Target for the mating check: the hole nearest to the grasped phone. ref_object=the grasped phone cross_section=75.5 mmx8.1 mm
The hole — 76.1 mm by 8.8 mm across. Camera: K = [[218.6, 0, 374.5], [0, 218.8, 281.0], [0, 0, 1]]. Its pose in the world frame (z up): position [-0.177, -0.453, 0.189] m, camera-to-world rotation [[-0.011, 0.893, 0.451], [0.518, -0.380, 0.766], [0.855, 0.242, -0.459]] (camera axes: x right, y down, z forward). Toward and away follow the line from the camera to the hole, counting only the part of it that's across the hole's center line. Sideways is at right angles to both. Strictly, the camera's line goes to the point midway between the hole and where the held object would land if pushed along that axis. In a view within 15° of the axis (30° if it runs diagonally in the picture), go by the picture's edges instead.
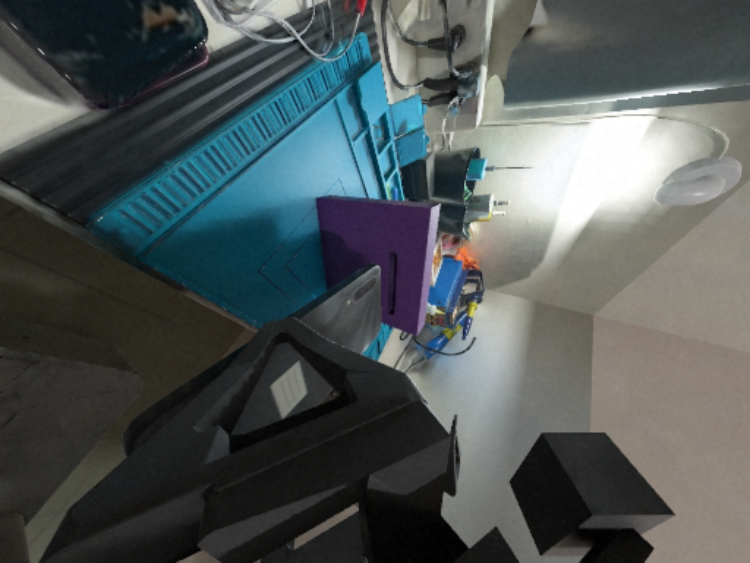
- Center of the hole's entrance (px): (391, 285)
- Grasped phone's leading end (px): (378, 298)
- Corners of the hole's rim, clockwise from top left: (389, 251), (397, 252), (394, 315), (387, 313)
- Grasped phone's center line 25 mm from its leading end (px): (363, 312)
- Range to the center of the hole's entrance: 23.5 cm
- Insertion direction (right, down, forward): [0.52, -0.41, 0.75]
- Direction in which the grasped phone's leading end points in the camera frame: [0.51, -0.41, 0.75]
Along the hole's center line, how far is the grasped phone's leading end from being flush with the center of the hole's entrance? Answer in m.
Unclear at this size: probably 0.0350 to 0.0590 m. A closer look would help.
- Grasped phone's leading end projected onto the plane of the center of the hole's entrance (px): (396, 281)
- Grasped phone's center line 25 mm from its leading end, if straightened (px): (362, 312)
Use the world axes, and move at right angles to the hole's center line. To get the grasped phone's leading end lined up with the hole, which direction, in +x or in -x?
+x
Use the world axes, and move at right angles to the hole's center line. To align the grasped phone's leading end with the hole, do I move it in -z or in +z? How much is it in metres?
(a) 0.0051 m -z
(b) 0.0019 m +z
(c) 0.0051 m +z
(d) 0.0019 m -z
a
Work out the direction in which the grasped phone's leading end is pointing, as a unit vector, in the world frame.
[-0.03, 1.00, -0.01]
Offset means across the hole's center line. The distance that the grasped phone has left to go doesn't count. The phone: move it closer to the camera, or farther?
Farther
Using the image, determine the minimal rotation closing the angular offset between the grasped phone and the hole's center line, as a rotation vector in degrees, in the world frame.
[0, 0, 0]
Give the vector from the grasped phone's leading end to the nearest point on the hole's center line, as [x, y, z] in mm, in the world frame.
[6.2, 0.2, -5.1]
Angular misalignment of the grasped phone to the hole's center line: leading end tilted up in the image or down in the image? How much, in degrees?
0 deg
